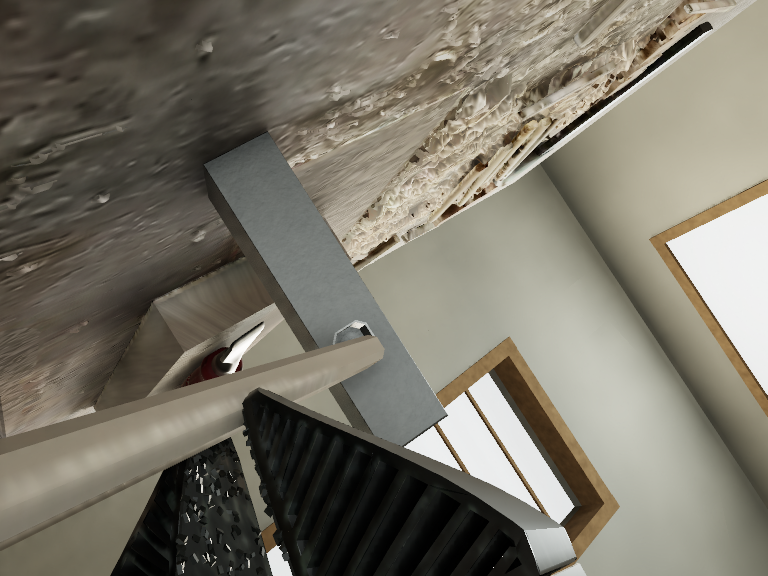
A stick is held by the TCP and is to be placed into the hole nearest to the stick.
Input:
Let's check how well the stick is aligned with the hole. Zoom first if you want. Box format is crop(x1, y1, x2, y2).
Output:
crop(300, 270, 440, 410)
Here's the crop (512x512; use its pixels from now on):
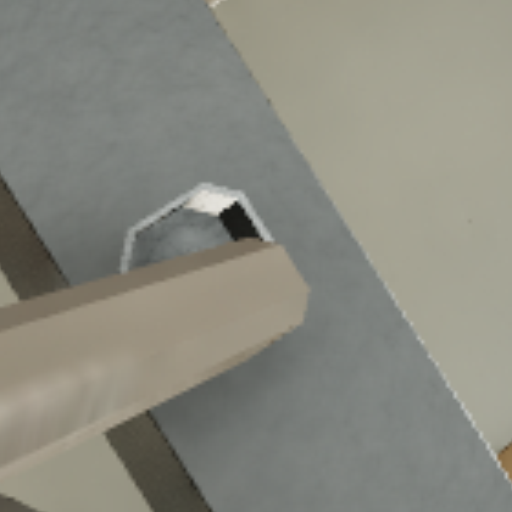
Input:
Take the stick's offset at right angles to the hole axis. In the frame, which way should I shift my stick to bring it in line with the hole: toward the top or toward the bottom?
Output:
top
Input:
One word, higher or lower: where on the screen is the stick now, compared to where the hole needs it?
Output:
lower
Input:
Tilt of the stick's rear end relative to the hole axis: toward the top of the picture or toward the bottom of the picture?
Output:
down
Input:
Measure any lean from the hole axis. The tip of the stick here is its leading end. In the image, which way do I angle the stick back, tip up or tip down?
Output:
Tip down
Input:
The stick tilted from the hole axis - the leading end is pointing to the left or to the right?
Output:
right
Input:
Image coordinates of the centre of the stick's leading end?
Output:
(245, 299)
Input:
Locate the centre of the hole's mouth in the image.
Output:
(199, 259)
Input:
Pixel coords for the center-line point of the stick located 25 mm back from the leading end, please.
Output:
(167, 330)
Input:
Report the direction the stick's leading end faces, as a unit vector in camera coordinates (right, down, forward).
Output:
[0.21, 0.01, 0.98]
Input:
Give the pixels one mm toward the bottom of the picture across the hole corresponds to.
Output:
11.0
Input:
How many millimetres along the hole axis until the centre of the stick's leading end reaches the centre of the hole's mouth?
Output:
Unclear from nearly end-on: roughly 0 to 17 mm. A look from the side would help.
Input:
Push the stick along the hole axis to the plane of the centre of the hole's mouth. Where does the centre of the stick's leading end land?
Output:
(217, 312)
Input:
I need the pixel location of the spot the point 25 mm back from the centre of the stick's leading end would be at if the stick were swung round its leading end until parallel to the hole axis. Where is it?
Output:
(305, 271)
